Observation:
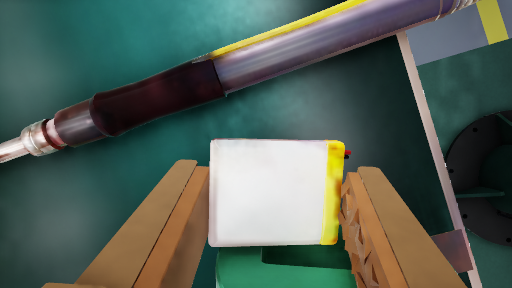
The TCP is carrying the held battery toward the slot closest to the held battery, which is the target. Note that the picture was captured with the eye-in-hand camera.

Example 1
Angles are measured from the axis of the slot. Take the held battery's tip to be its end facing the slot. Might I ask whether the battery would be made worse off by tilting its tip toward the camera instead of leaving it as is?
Yes
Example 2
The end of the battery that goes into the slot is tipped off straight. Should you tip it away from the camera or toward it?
away
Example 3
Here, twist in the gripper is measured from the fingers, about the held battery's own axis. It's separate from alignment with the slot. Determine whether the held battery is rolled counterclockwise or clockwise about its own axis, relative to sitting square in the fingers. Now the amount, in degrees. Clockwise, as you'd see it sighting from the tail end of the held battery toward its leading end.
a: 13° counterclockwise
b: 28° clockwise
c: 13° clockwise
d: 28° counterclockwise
a
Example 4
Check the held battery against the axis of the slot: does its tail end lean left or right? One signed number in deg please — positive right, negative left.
-1
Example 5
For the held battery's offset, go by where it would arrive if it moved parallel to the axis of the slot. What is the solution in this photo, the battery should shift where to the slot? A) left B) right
B
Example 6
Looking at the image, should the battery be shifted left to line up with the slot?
No
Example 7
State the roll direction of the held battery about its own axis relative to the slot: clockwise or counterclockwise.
counterclockwise
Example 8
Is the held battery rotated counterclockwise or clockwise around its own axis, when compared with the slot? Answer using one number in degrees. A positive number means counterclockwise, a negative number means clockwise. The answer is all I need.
13
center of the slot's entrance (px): (332, 257)
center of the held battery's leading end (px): (273, 244)
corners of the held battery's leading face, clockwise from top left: (208, 242), (331, 239), (339, 245), (208, 249)
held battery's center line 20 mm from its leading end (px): (276, 149)
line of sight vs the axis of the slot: 56°
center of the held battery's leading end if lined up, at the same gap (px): (333, 247)
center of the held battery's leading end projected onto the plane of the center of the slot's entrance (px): (273, 253)
